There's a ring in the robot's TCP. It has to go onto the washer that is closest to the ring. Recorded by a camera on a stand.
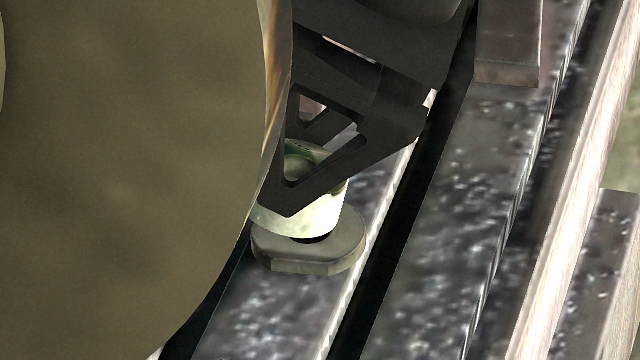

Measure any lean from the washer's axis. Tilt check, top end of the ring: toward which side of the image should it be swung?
Left

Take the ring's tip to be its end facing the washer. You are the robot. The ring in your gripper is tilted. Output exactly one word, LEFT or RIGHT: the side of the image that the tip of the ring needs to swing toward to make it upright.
RIGHT

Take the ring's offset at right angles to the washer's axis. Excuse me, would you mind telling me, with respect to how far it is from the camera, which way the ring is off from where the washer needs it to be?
Too far from the camera

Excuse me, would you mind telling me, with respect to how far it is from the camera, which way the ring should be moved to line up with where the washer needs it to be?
Nearer the camera

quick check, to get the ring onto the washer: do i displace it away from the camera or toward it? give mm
toward the camera, 3.0 mm

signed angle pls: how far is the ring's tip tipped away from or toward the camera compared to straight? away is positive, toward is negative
-4°

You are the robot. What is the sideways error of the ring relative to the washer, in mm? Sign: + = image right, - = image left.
-7.5 mm
